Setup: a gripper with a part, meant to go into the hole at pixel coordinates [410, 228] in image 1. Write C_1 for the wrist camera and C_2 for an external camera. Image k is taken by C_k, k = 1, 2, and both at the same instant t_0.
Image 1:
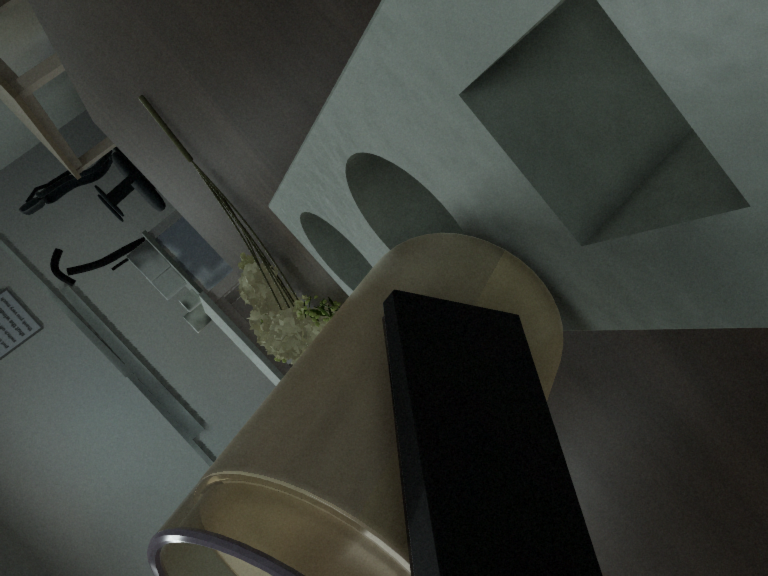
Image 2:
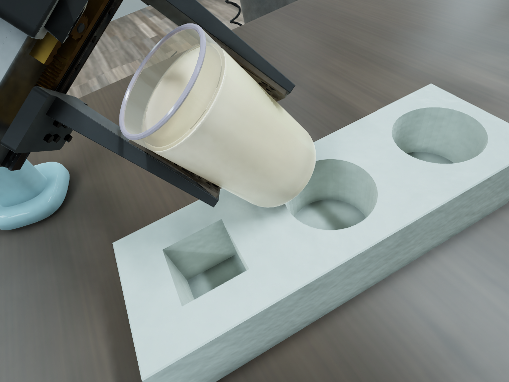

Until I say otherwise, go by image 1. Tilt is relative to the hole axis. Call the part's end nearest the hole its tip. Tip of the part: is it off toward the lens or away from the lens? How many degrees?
Away from the lens, 29°

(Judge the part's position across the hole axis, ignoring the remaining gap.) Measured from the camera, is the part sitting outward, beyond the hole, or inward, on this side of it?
Inward

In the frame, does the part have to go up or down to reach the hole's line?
It has to go up in the frame.
